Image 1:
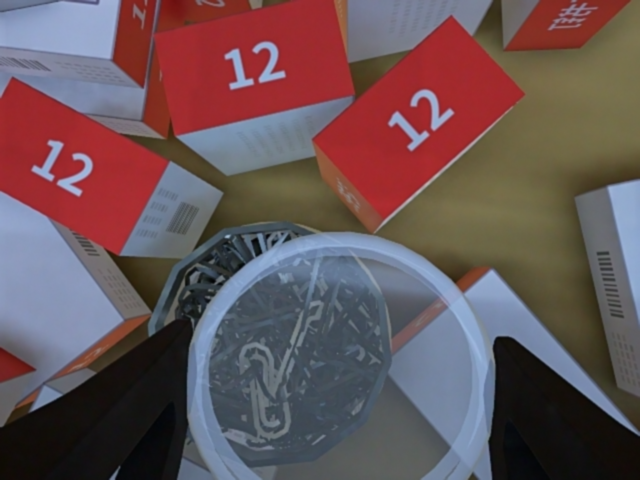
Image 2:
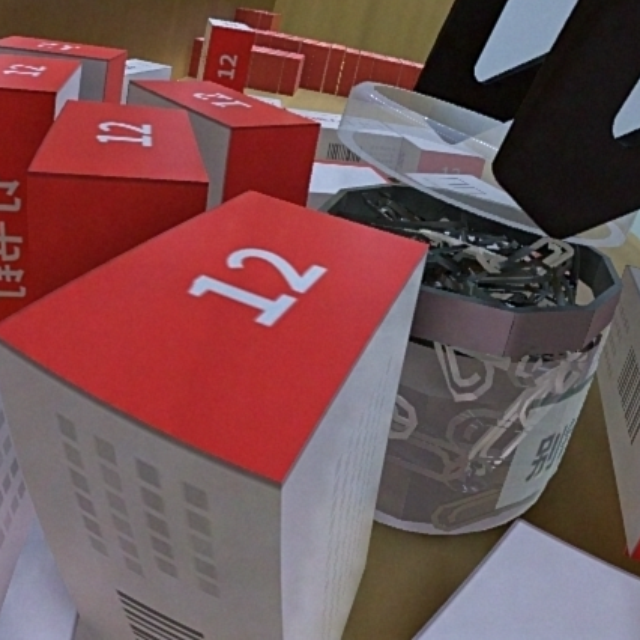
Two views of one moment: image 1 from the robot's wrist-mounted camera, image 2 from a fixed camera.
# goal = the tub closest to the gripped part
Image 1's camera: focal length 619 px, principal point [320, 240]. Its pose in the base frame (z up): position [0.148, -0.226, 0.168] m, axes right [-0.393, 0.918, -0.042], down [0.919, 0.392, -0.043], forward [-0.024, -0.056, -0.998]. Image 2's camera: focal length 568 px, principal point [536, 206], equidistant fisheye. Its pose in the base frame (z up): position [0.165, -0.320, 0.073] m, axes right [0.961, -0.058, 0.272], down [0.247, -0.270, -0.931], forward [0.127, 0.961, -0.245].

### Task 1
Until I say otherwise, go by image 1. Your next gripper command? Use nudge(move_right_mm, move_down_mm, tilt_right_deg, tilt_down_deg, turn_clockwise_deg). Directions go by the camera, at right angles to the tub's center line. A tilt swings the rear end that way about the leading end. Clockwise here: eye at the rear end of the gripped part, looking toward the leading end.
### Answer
nudge(-14.2, -5.7, 0, -7, 0)
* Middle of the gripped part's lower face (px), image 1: [339, 378]
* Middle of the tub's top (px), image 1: [268, 343]
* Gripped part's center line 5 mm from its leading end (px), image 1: [339, 386]
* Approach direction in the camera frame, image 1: [0.04, 0.04, 1.00]
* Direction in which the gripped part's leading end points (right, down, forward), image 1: [0.04, -0.08, 1.00]
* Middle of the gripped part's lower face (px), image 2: [483, 179]
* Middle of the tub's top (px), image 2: [473, 235]
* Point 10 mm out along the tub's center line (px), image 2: [489, 175]
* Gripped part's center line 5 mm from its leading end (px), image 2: [493, 153]
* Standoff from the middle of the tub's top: 6 mm
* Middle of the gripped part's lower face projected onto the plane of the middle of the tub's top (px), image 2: [476, 208]
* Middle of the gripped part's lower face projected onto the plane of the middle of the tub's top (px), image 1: [339, 372]
